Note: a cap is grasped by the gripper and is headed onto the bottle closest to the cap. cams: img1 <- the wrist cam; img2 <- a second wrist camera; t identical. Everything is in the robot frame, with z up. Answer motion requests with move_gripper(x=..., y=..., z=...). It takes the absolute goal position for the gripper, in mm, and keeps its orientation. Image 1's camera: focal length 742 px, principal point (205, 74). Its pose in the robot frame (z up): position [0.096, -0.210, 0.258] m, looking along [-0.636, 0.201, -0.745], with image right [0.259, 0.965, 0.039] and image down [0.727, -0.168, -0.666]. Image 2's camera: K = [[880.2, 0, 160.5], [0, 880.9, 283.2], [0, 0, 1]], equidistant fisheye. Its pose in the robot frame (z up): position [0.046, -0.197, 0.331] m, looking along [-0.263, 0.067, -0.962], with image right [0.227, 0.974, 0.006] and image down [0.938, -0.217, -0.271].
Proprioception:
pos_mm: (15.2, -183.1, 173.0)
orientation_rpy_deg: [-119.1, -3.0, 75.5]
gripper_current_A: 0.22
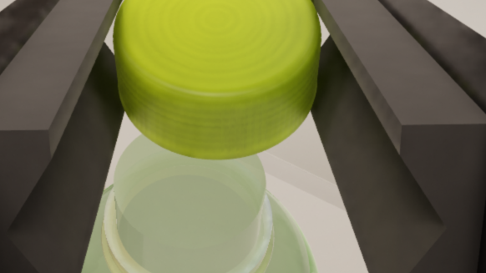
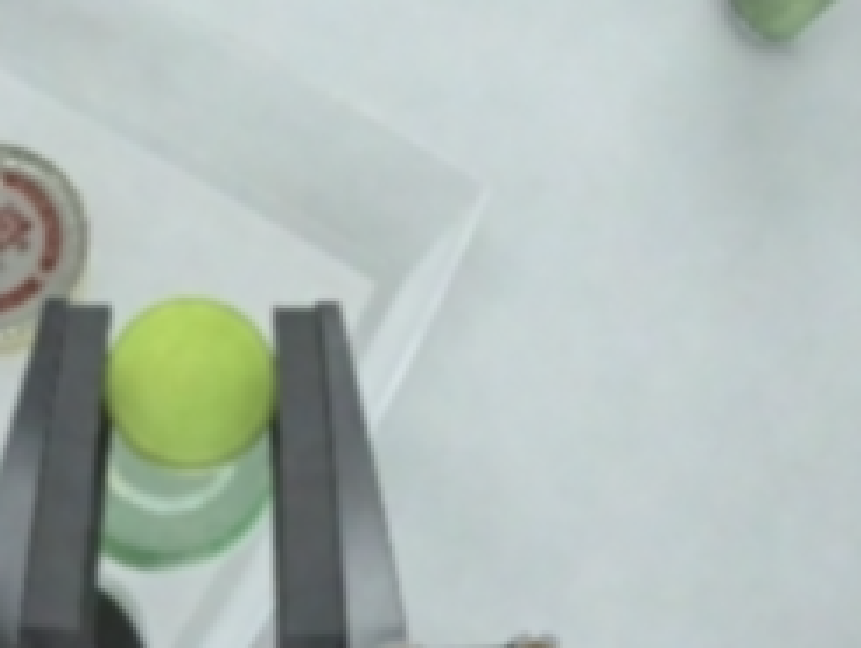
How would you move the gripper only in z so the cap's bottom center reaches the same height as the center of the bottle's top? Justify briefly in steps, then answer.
Now at (15.2, -183.1, 173.0)
Move by (0.0, 0.0, -18.7)
x: 15.2 + 0.0 = 15.2
y: -183.1 + 0.0 = -183.1
z: 173.0 - 18.7 = 154.3
Final answer: move_gripper(x=15.2, y=-183.1, z=154.3)
